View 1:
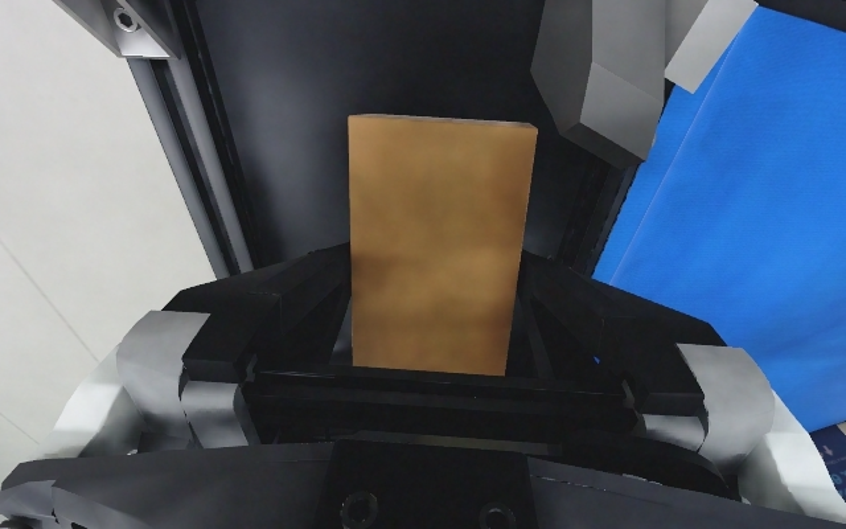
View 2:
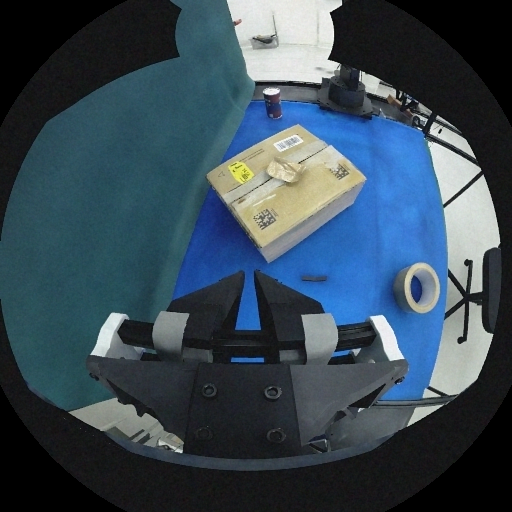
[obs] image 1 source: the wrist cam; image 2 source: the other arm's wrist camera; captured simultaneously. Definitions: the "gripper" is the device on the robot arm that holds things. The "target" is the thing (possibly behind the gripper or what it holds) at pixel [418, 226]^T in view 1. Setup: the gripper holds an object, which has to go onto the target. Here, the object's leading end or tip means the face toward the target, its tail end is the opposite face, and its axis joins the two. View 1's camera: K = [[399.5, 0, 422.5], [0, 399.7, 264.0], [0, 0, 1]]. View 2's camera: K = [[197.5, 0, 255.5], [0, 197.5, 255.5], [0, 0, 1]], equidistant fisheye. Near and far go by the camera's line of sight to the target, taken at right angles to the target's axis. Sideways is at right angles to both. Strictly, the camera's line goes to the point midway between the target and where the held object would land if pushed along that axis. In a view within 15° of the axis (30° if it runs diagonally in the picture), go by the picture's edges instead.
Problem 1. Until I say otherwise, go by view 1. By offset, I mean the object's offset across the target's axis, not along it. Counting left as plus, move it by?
9 mm
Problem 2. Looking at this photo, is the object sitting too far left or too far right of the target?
It's sitting too far right.
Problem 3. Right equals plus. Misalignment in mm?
9 mm
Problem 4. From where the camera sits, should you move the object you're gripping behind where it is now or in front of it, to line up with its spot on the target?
Behind
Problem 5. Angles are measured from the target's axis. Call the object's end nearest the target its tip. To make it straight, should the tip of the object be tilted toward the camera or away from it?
The tip should be tilted 21.9° toward the camera.
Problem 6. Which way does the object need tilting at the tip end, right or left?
Left
